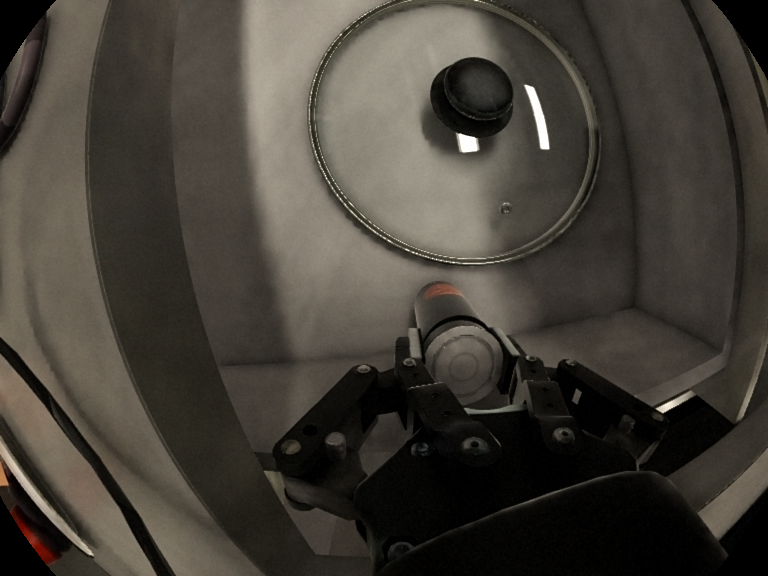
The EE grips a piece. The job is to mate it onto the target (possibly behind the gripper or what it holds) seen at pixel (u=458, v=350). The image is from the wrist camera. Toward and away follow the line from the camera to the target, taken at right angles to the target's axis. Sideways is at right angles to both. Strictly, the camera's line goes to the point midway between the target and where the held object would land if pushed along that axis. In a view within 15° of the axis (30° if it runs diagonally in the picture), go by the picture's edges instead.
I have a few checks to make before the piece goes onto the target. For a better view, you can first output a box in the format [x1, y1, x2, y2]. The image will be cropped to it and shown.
[360, 290, 510, 440]
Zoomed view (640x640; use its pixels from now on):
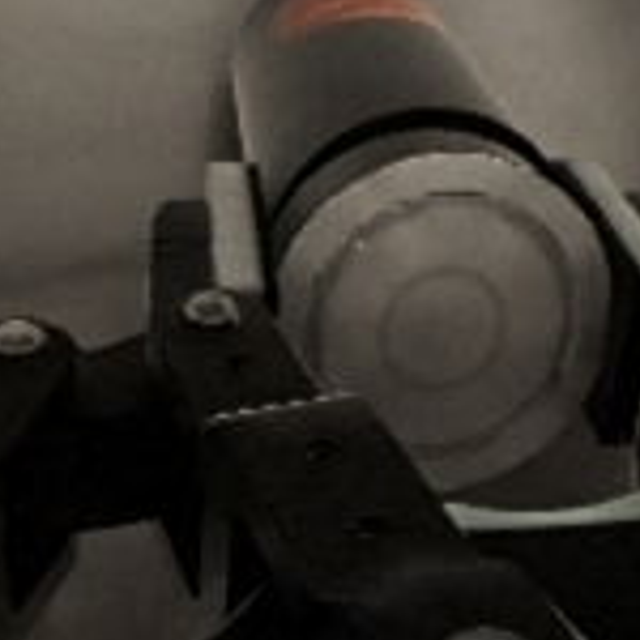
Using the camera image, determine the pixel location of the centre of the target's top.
[420, 258]
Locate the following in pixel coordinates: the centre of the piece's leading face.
[420, 294]
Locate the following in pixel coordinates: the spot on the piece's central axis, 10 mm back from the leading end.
[438, 322]
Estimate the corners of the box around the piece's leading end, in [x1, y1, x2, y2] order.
[253, 129, 578, 445]
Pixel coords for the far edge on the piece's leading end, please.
[475, 429]
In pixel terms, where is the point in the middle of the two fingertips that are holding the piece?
[392, 223]
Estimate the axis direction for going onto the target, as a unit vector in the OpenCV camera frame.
[0.05, -0.23, 0.97]
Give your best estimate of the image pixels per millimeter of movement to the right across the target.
8.0
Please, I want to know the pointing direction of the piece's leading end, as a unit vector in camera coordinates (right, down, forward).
[0.03, -0.09, 1.00]
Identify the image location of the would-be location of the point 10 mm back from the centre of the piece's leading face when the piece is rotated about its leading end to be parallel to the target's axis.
[435, 333]
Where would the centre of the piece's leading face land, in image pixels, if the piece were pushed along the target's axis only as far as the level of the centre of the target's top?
[408, 263]
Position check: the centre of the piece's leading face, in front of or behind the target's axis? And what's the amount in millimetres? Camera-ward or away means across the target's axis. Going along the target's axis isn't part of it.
0.1 mm behind
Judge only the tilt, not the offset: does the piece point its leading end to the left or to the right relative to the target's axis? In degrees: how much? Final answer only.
4° left
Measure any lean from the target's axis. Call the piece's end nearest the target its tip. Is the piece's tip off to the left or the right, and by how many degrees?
The left, 4°
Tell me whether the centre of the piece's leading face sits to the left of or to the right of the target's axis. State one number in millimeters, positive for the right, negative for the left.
-1.7
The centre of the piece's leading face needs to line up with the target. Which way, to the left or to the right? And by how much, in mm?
1.7 mm right
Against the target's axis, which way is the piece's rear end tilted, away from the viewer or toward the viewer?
toward
